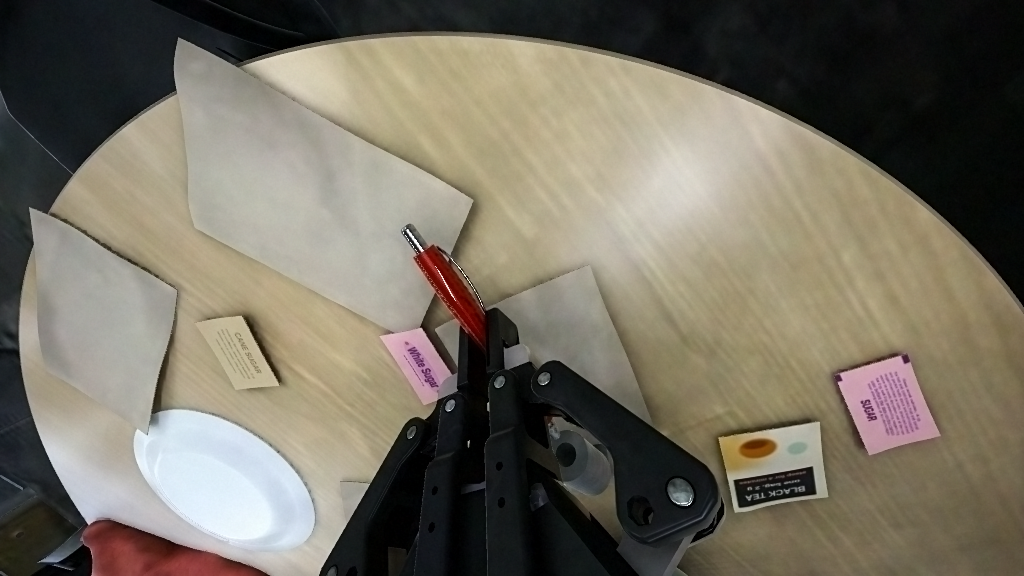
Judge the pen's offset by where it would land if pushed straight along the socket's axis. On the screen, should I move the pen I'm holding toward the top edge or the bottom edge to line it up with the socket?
bottom
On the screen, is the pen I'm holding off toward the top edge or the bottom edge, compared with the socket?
top
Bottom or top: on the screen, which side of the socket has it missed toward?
top
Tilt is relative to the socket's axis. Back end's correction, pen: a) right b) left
a
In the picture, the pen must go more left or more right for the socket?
More left
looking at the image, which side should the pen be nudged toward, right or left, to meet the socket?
left
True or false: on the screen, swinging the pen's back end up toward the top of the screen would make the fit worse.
True
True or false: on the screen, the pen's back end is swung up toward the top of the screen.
True
